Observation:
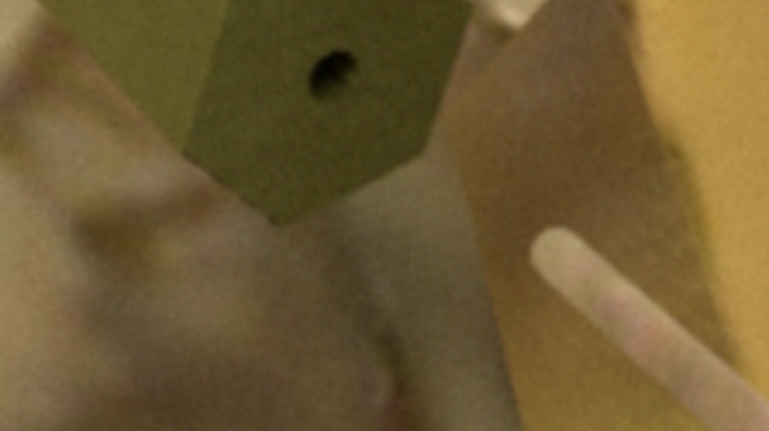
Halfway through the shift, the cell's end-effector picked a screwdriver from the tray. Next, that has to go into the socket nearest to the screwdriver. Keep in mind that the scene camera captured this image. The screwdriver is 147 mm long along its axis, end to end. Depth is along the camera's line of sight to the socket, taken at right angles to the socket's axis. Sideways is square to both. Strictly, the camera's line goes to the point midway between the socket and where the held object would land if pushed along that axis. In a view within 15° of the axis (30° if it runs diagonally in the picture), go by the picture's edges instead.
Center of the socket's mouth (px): (333, 76)
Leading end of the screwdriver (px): (540, 239)
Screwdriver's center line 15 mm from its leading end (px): (678, 361)
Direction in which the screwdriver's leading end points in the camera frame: [-0.56, -0.40, 0.73]
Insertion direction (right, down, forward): [-0.52, -0.35, 0.78]
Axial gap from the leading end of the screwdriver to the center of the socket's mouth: 22.3 mm
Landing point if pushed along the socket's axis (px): (382, 102)

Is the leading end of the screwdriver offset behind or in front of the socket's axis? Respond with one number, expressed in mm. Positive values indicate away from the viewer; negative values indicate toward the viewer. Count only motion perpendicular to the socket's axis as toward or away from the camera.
6.2

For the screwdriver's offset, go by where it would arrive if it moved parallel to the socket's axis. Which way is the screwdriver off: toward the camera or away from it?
Away from the camera, 6.2 mm.

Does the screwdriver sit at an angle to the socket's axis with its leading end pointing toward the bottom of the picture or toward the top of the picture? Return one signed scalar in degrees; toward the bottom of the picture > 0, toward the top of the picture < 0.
-0.4

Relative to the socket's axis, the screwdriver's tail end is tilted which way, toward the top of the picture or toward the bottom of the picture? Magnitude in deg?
Down, 0.4 degrees

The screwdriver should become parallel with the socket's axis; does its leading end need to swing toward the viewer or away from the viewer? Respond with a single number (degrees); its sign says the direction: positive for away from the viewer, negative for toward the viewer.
4.6

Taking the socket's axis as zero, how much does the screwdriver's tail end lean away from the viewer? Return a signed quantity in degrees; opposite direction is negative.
4.6
